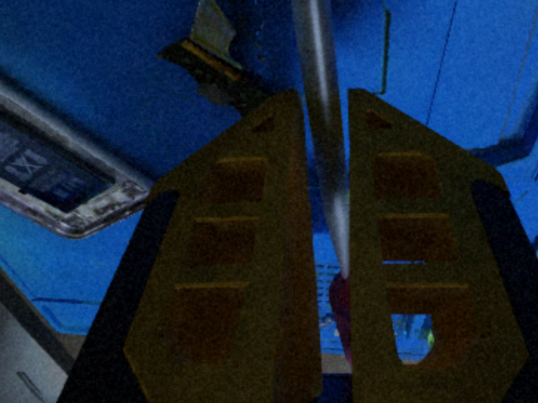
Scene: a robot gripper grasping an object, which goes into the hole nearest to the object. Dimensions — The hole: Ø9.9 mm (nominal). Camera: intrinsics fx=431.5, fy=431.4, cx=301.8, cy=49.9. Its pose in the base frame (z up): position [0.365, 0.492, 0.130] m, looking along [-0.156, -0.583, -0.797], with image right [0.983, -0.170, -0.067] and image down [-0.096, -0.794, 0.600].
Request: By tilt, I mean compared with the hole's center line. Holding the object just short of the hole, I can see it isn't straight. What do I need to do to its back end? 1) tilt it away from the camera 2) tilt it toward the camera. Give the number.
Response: 2
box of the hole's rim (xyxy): [339, 277, 369, 309]
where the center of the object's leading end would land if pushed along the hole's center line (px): (346, 279)
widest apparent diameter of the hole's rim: 32 px
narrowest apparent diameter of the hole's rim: 30 px
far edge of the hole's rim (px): (351, 277)
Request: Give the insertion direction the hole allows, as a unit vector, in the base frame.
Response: [0.00, -1.00, 0.00]
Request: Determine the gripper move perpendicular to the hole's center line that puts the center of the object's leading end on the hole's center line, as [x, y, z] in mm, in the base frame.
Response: [2.6, 0.0, 4.4]
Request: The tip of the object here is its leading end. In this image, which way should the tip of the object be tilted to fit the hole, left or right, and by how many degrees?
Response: Right, 3 degrees
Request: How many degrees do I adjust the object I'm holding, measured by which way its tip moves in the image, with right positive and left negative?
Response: 3°
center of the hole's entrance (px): (354, 293)
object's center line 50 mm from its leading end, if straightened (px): (324, 184)
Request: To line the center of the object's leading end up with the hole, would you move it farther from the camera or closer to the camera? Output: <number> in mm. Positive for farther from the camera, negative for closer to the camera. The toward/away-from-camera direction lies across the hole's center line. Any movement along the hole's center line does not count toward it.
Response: -4.8
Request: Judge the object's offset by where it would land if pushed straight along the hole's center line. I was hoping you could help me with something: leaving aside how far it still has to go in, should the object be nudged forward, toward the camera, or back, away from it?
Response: forward
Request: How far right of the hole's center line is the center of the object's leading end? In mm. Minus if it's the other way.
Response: -1.7
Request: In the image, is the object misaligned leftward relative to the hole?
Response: Yes
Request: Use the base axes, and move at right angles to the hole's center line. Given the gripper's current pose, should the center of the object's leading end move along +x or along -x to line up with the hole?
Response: +x
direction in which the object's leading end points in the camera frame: [0.12, 0.82, 0.56]
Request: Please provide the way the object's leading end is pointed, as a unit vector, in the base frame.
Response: [-0.04, -1.00, 0.04]
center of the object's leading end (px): (345, 276)
